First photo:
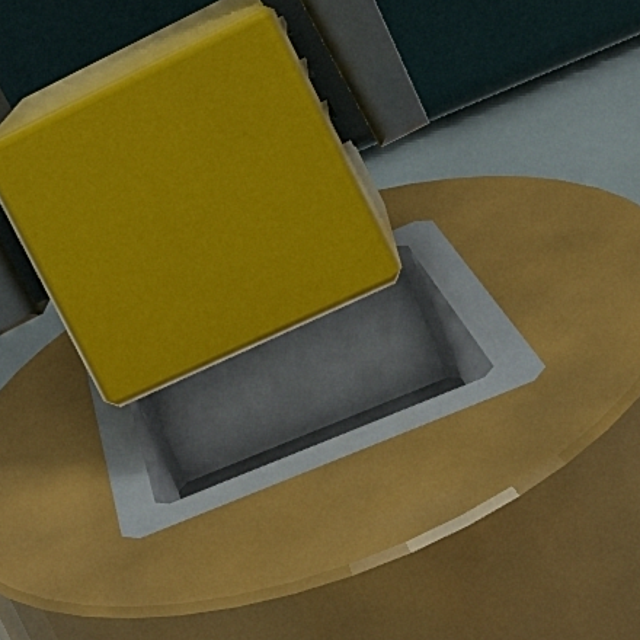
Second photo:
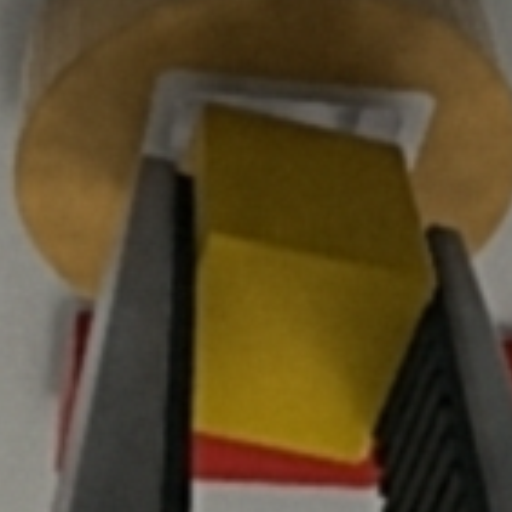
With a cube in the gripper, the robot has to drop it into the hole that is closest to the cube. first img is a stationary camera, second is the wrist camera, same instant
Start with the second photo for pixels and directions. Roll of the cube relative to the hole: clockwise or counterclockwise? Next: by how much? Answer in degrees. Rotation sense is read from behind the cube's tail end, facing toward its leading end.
Clockwise, 6°
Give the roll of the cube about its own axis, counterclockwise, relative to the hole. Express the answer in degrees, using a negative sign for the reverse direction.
-6
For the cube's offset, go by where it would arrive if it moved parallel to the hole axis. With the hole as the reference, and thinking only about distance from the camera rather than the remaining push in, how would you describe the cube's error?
Closer to the camera than the target
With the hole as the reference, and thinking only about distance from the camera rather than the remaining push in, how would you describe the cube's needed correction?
Further from the camera
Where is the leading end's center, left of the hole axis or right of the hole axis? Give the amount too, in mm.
Left, 0.1 mm
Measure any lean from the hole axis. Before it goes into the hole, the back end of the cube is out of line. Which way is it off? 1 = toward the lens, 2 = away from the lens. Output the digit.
1
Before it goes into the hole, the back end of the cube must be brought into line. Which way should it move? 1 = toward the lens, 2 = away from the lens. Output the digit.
2
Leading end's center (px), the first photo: (256, 306)
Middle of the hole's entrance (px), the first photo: (289, 365)
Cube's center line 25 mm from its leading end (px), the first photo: (137, 74)
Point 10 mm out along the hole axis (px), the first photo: (251, 275)
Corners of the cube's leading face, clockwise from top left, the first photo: (132, 328), (388, 210), (408, 280), (108, 415)
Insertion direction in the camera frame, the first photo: [0.42, 0.87, 0.27]
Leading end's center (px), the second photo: (273, 207)
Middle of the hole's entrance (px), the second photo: (271, 183)
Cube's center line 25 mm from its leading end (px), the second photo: (286, 344)
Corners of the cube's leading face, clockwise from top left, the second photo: (202, 93), (406, 141), (339, 313), (144, 270)
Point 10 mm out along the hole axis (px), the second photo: (277, 242)
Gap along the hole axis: 6.0 mm
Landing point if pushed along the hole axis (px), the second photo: (270, 172)
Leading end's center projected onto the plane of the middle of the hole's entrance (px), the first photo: (279, 359)
